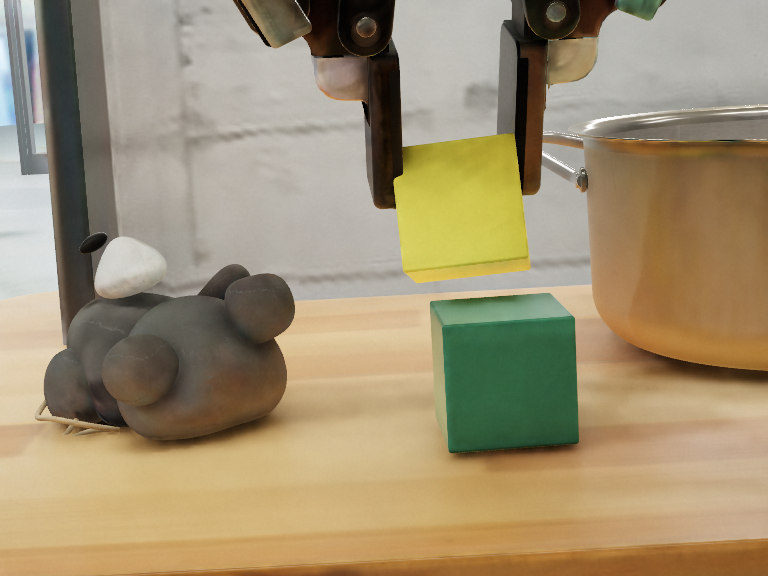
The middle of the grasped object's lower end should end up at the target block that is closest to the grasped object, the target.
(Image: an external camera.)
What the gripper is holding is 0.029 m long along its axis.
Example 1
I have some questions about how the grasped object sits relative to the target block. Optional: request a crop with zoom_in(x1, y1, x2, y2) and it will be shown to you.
zoom_in(280, 40, 650, 410)
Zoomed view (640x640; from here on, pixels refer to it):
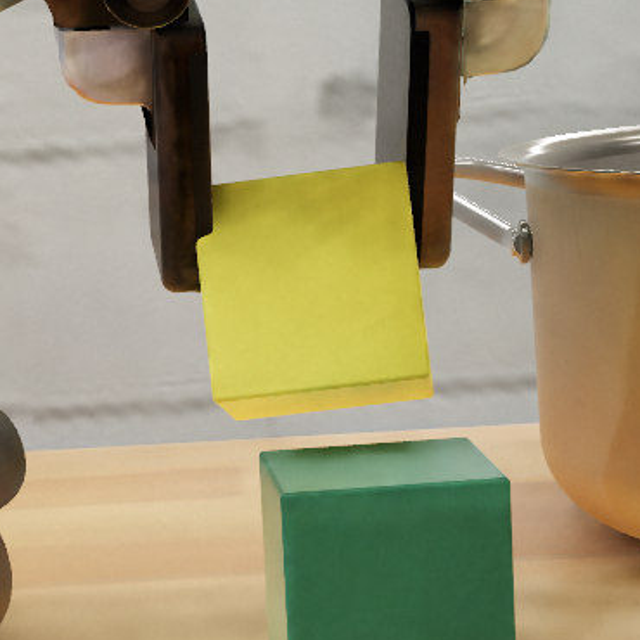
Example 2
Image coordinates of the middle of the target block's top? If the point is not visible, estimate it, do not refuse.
x=379, y=463
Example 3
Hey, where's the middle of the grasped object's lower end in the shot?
x=327, y=400
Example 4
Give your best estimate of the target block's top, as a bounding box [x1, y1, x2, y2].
[256, 435, 512, 494]
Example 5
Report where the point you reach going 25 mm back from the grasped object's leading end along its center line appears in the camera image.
x=307, y=222
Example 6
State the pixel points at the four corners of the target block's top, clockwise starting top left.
x=256, y=450, x=469, y=435, x=512, y=478, x=279, y=494
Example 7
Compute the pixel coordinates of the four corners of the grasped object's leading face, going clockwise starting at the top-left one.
x=212, y=402, x=430, y=377, x=434, y=398, x=234, y=421
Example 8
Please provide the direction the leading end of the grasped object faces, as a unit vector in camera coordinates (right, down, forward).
[0.10, 0.99, -0.10]
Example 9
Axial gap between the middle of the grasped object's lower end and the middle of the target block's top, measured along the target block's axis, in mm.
5.8 mm
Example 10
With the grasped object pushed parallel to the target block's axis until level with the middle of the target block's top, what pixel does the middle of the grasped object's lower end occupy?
x=329, y=441
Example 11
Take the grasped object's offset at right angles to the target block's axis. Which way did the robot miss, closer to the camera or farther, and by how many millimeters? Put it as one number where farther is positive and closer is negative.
+16.4 mm
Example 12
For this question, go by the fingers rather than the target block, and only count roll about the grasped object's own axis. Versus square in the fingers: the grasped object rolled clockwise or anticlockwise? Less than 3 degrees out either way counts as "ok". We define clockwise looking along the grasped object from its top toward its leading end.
Clockwise
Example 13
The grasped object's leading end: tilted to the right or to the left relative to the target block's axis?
Right
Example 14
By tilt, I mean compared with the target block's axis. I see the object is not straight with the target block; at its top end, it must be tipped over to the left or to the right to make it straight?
It must be tipped to the right.
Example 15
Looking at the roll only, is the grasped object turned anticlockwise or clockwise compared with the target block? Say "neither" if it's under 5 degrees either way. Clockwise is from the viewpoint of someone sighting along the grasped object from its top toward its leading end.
Clockwise
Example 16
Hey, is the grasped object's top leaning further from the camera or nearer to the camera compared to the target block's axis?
Further
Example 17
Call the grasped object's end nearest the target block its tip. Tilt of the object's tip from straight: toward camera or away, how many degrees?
Toward, 15.8°
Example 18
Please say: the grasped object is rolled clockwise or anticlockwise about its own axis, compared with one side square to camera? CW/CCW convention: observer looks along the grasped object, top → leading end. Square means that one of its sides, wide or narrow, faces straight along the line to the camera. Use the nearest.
Clockwise
